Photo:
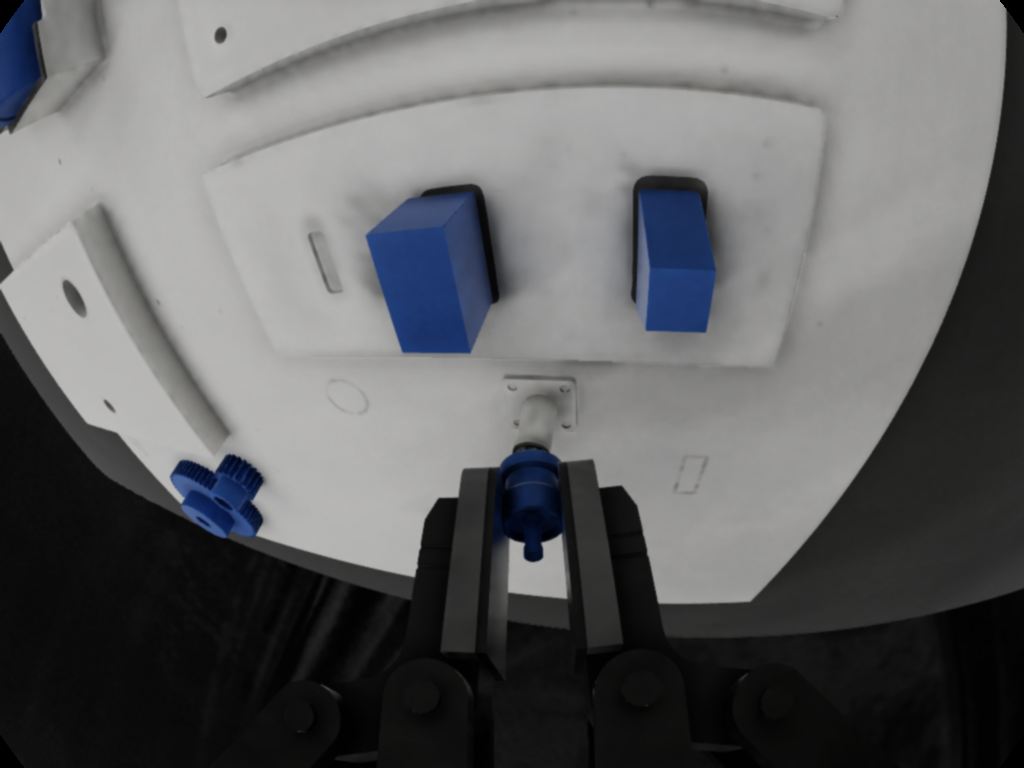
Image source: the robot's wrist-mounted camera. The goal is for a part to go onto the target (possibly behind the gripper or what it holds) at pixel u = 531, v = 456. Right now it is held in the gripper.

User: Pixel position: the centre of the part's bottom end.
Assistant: (531, 470)

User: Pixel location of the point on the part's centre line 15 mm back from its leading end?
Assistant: (532, 527)

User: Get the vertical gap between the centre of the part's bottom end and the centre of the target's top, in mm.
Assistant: 2.6

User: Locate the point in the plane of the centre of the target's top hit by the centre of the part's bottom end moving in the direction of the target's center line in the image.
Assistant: (533, 461)

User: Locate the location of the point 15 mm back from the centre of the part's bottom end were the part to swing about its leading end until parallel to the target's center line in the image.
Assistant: (520, 530)

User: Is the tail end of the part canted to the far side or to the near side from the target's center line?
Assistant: Near side

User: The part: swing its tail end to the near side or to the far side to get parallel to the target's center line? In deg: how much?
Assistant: 7° to the far side

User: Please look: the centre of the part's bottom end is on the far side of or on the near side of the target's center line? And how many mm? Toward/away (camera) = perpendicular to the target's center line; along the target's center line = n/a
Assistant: 1.6 mm to the far side

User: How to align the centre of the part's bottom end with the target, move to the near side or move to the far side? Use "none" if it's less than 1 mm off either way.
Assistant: Near side

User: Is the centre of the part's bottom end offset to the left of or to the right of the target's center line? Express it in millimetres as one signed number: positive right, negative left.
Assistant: 0.7

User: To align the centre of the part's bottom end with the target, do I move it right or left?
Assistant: Left

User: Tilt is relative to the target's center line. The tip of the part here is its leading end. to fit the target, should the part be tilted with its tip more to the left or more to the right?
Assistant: right

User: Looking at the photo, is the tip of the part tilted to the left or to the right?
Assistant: To the left.
